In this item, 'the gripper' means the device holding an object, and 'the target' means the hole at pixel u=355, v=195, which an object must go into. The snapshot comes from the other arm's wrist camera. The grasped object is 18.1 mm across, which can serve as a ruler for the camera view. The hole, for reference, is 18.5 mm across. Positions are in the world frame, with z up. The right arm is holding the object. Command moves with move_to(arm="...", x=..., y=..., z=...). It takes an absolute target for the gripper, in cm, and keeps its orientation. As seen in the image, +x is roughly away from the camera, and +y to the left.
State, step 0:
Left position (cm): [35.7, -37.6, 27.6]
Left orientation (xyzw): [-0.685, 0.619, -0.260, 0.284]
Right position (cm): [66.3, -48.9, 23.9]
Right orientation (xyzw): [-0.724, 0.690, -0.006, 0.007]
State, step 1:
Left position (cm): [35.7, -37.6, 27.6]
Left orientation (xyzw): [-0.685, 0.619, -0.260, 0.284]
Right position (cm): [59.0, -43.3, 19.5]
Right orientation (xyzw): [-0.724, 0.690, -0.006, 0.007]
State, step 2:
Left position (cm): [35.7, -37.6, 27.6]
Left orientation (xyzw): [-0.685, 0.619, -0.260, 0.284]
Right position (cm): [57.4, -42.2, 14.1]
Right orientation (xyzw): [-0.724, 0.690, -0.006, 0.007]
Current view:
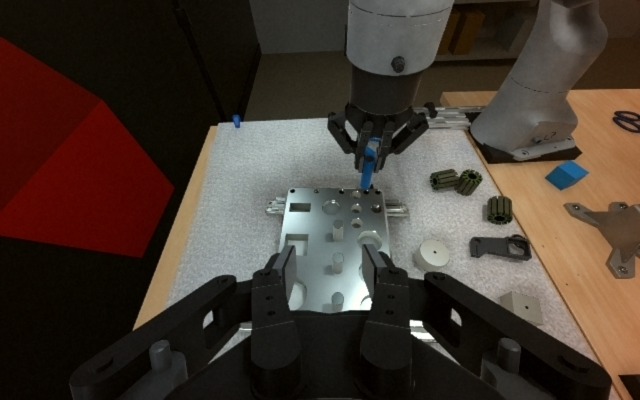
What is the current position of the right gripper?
[57.4, -42.2, 14.1]
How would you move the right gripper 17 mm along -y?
move_to(arm="right", x=57.4, y=-43.9, z=14.1)
